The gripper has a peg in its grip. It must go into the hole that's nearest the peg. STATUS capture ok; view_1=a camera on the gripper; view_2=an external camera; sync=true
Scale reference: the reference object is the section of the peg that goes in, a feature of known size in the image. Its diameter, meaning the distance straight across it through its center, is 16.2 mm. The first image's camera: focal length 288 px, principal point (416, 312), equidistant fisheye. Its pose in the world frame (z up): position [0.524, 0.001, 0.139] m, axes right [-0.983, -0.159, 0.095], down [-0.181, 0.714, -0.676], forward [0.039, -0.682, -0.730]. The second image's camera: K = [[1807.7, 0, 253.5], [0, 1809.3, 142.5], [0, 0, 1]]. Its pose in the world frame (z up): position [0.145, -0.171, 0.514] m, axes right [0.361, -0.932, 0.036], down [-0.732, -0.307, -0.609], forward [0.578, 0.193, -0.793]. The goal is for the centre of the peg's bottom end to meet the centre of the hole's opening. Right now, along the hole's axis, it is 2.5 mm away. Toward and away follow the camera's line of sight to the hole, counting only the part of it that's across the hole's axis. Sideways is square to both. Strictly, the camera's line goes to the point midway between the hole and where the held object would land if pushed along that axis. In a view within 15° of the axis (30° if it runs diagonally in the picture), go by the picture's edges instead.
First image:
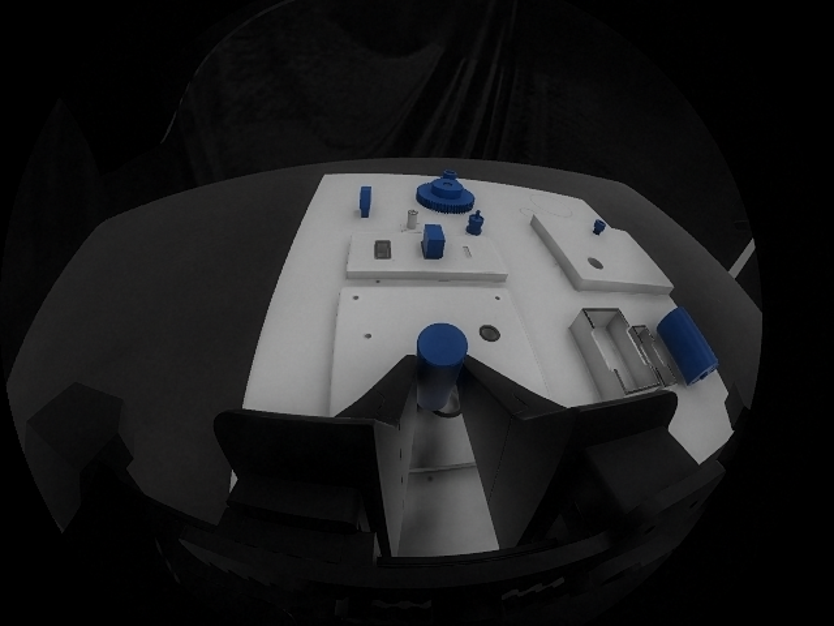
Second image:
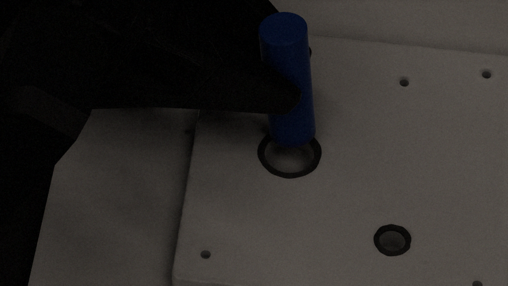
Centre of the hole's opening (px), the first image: (446, 396)
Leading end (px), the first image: (432, 394)
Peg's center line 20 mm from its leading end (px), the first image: (435, 378)
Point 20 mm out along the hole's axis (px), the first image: (455, 375)
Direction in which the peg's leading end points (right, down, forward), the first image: [-0.02, 0.57, 0.82]
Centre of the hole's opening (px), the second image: (289, 153)
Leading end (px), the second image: (292, 131)
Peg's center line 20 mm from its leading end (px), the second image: (288, 91)
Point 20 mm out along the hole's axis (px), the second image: (292, 117)
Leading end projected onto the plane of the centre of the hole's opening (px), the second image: (292, 136)
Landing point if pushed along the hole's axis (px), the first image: (431, 397)
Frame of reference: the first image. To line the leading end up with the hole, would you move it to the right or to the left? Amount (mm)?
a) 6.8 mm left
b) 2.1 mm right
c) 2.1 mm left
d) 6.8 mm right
d
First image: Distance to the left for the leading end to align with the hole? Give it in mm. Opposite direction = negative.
-6.8
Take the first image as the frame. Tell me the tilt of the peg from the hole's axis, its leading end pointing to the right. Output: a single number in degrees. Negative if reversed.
1
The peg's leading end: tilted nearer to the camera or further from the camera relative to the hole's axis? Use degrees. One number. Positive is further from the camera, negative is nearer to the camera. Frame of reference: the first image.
9
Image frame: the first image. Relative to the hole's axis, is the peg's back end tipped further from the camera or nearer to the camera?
Nearer
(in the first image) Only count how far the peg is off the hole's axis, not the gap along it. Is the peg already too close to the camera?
Yes
